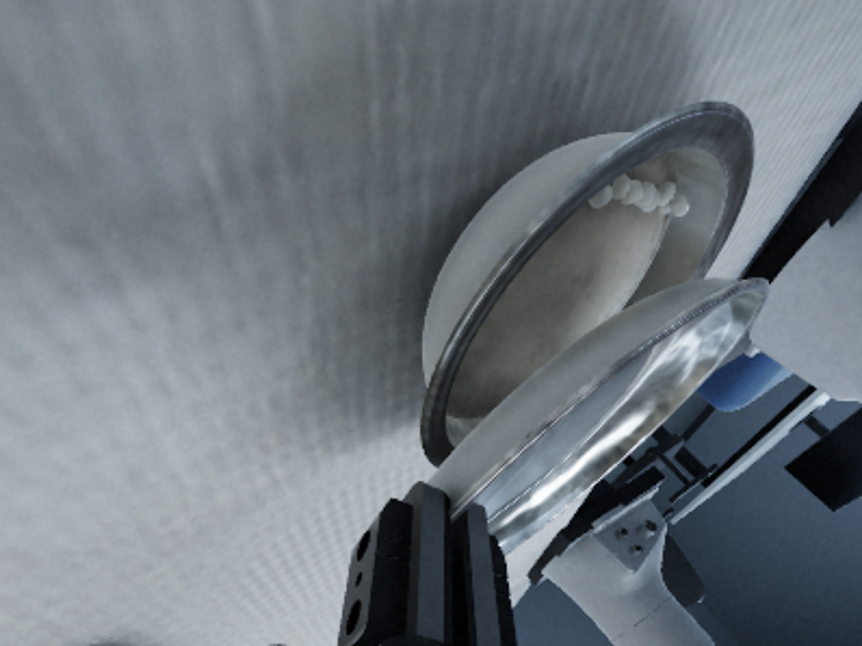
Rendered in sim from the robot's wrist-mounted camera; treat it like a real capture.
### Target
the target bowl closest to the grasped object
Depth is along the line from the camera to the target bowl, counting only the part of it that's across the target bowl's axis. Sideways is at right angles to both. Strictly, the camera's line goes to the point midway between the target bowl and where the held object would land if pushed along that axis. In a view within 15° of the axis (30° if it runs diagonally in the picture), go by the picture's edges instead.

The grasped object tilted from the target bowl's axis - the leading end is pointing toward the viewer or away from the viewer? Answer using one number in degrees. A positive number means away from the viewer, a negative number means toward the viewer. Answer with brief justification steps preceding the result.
If it were straight, the grasped object would be seen about 72° from end-on
It's seen about 77° from end-on
Its tail end leans 77 - 72 = 5° away from the viewer, so its leading end points toward the viewer
Final answer: -5
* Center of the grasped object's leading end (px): (533, 444)
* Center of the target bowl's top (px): (584, 338)
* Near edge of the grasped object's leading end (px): (472, 421)
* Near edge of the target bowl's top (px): (523, 236)
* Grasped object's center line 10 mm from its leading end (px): (554, 467)
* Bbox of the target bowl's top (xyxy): [422, 104, 757, 475]

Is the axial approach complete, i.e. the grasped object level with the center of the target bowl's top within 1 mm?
No
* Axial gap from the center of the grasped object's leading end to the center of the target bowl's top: 21.8 mm
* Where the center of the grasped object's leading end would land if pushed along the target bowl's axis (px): (492, 398)
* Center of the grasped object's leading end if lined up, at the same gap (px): (628, 379)
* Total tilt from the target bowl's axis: 5°
